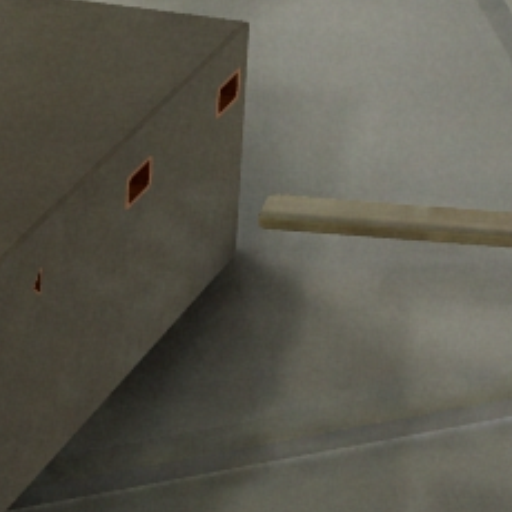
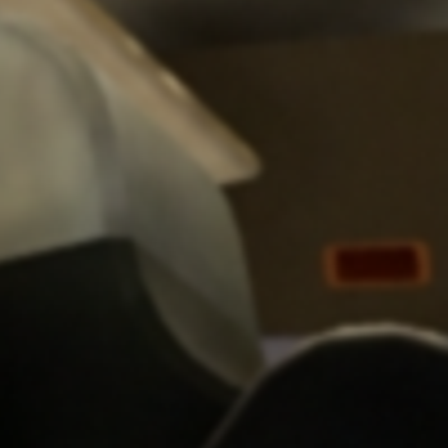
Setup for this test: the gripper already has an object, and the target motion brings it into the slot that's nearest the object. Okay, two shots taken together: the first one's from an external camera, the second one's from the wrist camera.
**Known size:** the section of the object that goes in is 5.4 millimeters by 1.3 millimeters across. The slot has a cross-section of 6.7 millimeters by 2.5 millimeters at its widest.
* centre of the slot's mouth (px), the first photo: (139, 182)
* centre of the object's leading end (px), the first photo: (263, 211)
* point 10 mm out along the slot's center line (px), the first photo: (245, 197)
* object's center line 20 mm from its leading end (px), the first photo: (479, 226)
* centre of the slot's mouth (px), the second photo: (376, 264)
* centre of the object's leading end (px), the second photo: (231, 173)
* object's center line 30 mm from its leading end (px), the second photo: (84, 43)
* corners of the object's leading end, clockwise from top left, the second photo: (199, 172), (261, 158), (264, 174), (202, 188)
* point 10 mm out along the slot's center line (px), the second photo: (343, 220)
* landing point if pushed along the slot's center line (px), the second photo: (266, 215)
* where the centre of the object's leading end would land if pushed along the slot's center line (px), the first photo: (163, 197)

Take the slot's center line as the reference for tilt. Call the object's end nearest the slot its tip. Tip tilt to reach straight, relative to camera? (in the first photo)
2° away from the camera.

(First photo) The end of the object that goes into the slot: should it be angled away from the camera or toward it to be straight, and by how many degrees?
Away from the camera, 2°

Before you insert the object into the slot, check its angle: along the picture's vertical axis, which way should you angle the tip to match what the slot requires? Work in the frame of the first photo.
Up

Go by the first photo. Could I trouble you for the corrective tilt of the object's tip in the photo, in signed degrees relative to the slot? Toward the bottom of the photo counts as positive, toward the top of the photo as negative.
-4°

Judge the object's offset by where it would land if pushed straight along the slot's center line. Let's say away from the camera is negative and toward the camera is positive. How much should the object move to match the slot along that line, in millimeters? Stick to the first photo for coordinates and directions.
+9.6 mm

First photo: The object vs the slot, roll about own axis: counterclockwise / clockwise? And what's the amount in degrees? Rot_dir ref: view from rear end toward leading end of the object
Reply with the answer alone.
counterclockwise, 8°
